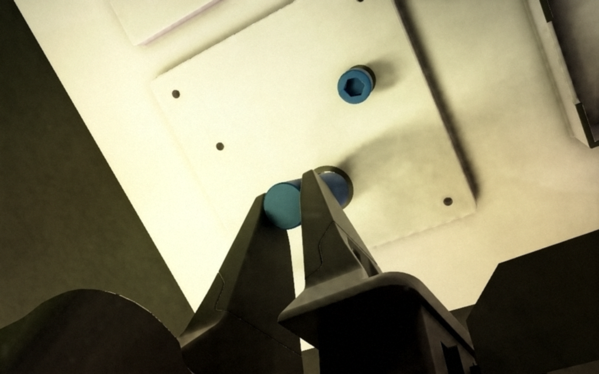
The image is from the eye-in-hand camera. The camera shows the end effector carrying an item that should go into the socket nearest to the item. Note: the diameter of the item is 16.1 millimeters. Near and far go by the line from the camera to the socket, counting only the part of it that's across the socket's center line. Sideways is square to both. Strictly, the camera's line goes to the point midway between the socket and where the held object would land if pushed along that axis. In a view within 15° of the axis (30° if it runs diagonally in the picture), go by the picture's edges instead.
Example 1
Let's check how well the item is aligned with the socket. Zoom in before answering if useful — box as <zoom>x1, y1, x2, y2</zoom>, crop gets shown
<zoom>240, 110, 420, 290</zoom>
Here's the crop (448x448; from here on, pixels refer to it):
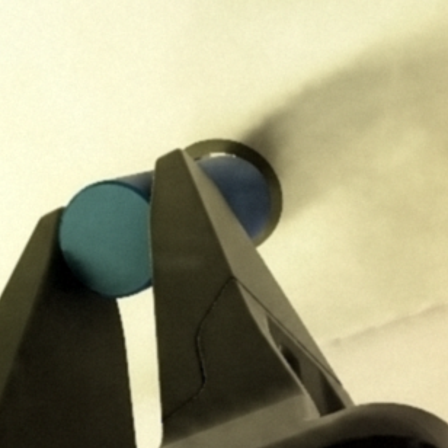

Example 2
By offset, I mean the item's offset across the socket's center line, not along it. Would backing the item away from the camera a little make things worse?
No

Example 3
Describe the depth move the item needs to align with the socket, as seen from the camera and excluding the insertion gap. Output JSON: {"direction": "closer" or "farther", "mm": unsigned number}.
{"direction": "farther", "mm": 2.5}

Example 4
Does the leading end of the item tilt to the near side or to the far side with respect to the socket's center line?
far side

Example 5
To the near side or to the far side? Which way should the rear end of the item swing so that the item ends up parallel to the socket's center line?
far side

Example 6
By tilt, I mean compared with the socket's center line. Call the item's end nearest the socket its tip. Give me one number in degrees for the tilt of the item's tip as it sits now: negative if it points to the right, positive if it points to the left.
-14.1°
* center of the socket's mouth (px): (220, 198)
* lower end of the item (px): (227, 201)
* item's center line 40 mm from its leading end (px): (137, 231)
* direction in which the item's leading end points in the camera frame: [0.38, -0.10, 0.92]
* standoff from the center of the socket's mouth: 0.62 cm
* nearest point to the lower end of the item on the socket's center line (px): (214, 210)
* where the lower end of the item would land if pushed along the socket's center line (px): (232, 190)
